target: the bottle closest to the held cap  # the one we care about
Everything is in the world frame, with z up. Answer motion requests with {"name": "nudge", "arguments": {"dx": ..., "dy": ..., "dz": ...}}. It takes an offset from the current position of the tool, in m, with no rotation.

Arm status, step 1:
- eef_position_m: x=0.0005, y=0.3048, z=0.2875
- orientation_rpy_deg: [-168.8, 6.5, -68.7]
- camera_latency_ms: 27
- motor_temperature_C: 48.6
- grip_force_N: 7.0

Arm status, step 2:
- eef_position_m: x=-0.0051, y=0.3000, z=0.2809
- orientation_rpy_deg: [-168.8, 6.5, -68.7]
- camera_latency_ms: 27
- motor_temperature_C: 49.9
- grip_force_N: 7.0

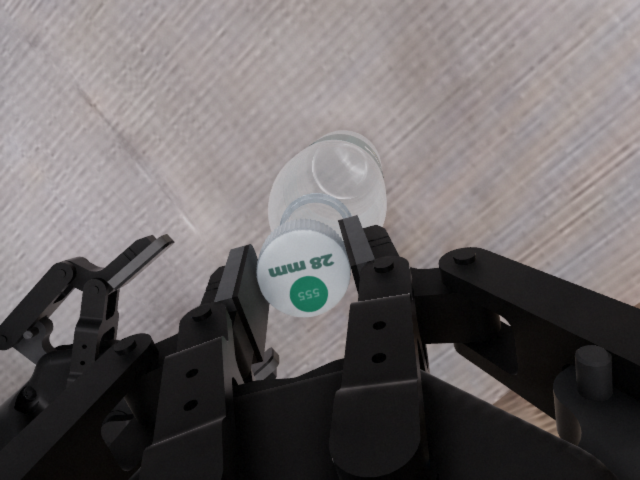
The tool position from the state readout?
x=-0.0051, y=0.3000, z=0.2809
